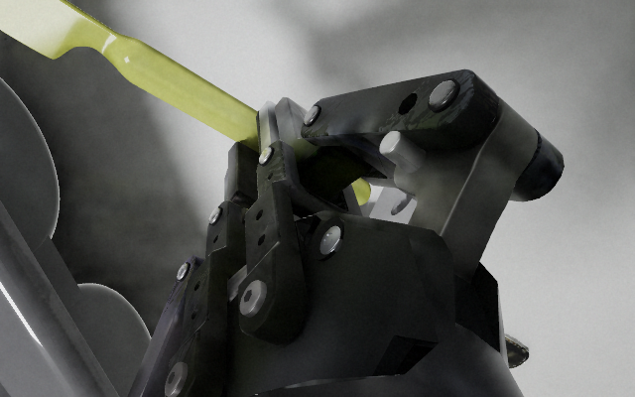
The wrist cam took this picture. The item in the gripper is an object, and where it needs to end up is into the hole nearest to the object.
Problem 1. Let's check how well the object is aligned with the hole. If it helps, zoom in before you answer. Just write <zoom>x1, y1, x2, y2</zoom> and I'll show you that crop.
<zoom>340, 170, 440, 270</zoom>
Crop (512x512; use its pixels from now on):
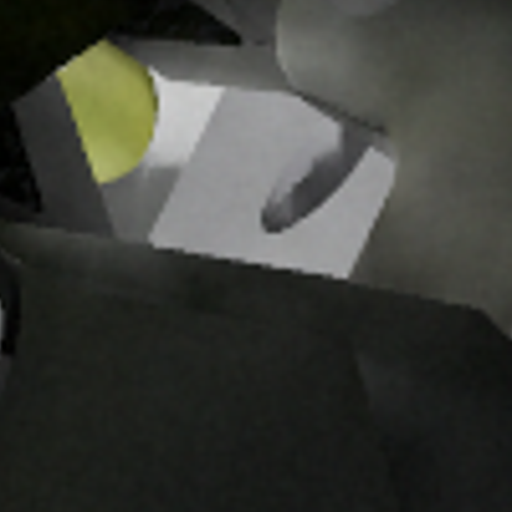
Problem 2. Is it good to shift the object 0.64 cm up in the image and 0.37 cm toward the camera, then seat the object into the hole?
Not yet. Tilt the object's back end 4 degrees away from the camera, pivoting on its leading end. Then make that move, and guide it straight in.
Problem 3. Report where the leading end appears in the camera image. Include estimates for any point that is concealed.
(127, 140)
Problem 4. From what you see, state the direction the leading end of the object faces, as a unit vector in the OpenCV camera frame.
[0.77, 0.43, 0.48]
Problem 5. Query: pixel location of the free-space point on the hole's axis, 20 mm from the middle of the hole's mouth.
(133, 50)
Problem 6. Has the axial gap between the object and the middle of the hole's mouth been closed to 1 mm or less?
No
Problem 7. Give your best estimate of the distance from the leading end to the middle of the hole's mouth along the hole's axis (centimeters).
1.44 cm
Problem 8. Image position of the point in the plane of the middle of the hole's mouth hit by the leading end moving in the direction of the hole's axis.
(262, 215)
